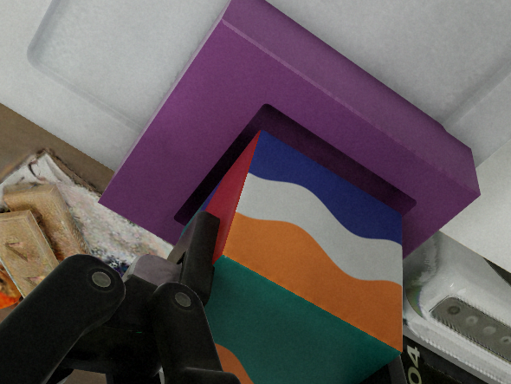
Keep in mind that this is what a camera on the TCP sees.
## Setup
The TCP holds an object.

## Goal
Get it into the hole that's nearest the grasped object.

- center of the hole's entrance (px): (290, 210)
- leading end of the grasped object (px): (288, 221)
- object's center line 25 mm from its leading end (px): (277, 273)
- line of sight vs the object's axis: 43°
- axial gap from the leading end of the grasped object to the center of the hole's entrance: 2 mm
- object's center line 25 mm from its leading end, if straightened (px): (279, 272)
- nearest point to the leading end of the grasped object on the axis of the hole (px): (289, 214)
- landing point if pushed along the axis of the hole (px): (288, 218)
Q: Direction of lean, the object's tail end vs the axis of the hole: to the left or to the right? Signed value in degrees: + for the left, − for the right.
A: 1
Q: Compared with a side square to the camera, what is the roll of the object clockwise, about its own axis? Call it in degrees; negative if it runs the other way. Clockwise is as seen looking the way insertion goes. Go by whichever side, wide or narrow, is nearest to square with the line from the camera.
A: 24
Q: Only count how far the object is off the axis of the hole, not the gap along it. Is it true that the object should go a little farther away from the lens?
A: No
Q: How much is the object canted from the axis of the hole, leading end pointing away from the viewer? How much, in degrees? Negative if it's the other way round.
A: -1
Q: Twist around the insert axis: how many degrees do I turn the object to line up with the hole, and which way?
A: 2°, clockwise
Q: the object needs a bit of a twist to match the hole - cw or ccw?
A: cw
